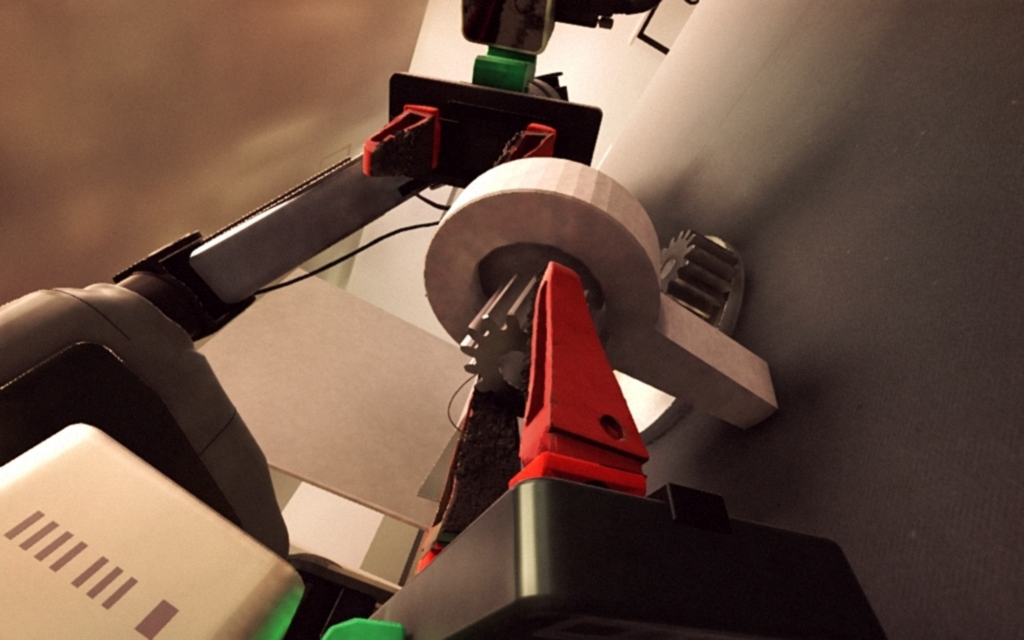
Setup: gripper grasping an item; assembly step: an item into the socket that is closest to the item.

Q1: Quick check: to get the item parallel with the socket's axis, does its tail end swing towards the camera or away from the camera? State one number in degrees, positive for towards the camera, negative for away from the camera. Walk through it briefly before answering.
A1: Leading end at (549, 324)
10 mm back along its center line: (539, 341)
If it were straight, that would be at (543, 344)
The difference has a component of 0.9 px towards the camera
At about 2.18 px/mm, that's 0.9 / 2.18 = 0.4 mm
Its tail end leans asin(0.4 / 10) = 2° that way, so its leading end points away from the camera
Answer: -2

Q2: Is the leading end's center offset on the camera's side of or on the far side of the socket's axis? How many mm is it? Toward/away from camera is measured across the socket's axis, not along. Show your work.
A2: Leading end at (549, 324), socket at (534, 302)
Gap along the axis ≈ 3.8 mm
Pushed straight in, it lands at (551, 317)
Its miss has a component of 9.7 px away from the camera
Scale that way ≈ 2.19 px/mm
Offset = 9.7 / 2.19 = 4.4 mm
Answer: Far side, 4.4 mm

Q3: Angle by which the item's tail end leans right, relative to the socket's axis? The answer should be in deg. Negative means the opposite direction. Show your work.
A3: Leading end at (549, 324)
10 mm back along its center line: (539, 341)
If it were straight, that would be at (543, 344)
The difference has a component of 4.8 px left
At about 3.07 px/mm, that's 4.8 / 3.07 = 1.6 mm
Its tail end leans asin(1.6 / 10) = 9° that way, so its leading end points right
Answer: -9

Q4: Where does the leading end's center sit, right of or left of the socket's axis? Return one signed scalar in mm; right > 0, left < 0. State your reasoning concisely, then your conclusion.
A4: Leading end at (549, 324), socket at (534, 302)
Gap along the axis ≈ 3.8 mm
Pushed straight in, it lands at (551, 317)
Its miss has a component of 20.1 px right
Scale that way ≈ 2.89 px/mm
Offset = 20.1 / 2.89 = 7.0 mm
Answer: 7.0

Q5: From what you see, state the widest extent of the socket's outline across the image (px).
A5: 138 px

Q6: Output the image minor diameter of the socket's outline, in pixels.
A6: 106 px

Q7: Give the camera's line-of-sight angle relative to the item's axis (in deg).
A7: 40°

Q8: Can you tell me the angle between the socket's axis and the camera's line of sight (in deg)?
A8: 40°

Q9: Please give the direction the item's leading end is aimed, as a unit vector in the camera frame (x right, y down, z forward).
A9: [0.38, -0.56, 0.74]
